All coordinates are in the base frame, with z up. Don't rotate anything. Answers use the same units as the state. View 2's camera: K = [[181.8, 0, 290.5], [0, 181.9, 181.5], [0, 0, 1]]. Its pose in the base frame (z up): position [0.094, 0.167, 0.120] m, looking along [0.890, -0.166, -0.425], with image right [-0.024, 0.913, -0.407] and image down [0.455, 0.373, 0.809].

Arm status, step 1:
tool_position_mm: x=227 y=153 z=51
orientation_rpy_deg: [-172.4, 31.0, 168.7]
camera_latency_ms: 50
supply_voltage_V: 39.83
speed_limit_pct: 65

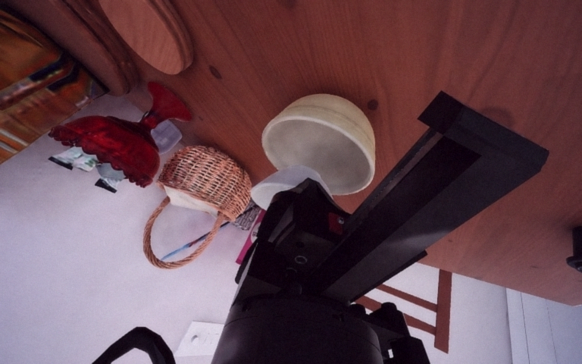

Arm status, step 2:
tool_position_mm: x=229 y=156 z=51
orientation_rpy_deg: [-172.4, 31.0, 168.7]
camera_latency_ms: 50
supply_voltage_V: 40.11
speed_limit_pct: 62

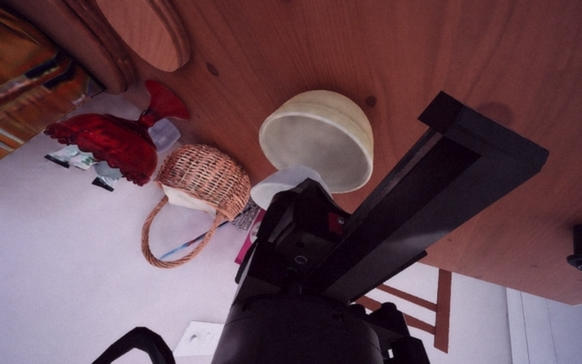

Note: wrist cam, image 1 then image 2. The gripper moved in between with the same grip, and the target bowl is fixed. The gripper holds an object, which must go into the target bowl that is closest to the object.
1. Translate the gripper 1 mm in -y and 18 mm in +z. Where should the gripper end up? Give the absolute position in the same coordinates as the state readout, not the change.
x=229 y=155 z=69
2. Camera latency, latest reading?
50 ms
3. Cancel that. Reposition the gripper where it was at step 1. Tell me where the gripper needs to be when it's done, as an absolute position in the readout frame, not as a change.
x=227 y=153 z=51
